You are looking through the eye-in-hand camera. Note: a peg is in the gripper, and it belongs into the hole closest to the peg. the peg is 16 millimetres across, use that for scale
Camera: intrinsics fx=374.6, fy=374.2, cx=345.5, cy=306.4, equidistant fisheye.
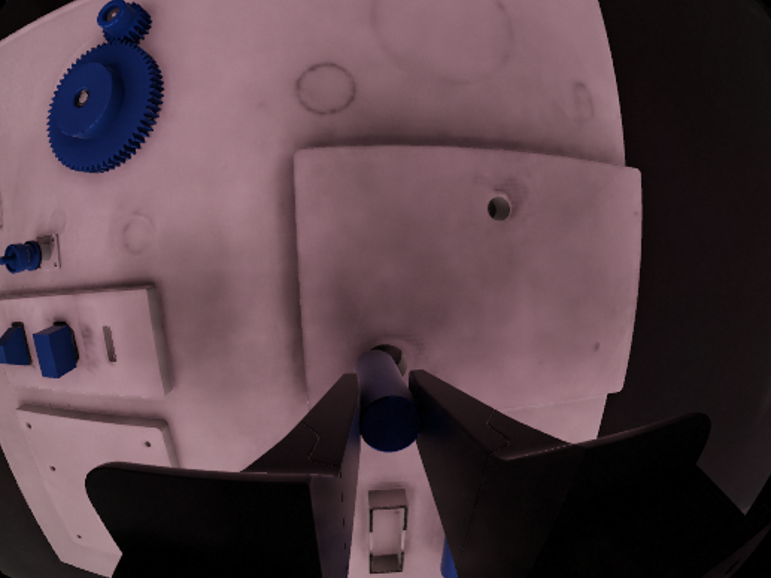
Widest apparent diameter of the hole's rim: 45 px
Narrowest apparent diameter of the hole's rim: 41 px
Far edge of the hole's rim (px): [389, 385]
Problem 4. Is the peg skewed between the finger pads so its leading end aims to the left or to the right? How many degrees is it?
0°
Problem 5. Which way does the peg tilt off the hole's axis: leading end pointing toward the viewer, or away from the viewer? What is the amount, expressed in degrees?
6° away
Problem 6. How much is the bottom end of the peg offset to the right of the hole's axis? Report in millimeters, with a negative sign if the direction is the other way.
-4
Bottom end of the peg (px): [374, 369]
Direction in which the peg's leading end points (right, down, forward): [-0.01, -0.12, 0.99]
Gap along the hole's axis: 2 mm
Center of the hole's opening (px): [384, 365]
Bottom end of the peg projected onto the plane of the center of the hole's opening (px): [374, 367]
